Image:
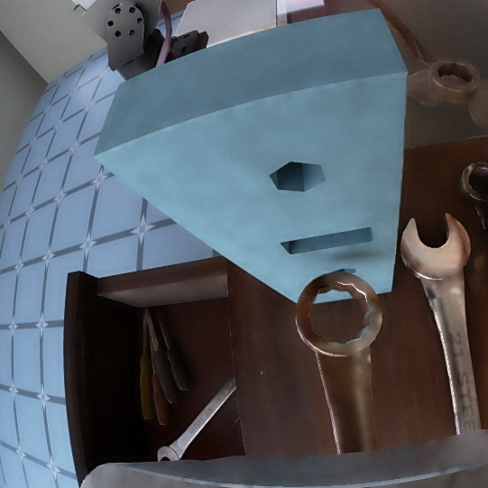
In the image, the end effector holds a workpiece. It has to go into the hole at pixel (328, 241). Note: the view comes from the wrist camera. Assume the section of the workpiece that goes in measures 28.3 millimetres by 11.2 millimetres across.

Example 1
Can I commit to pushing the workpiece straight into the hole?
Not yet. Twist the workpiece 15° anticlockwise, as seen from its rear end. Shift the workpiece 14.7 mm nearer to the camera. Then push it straight in.
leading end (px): [332, 275]
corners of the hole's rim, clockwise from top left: [279, 242], [372, 226], [374, 240], [290, 254]
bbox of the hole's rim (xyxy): [279, 226, 374, 254]
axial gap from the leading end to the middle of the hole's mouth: 7.6 mm
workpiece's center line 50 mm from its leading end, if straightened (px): [351, 413]
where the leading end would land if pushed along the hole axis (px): [330, 255]
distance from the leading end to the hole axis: 14.7 mm
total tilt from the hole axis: 0°
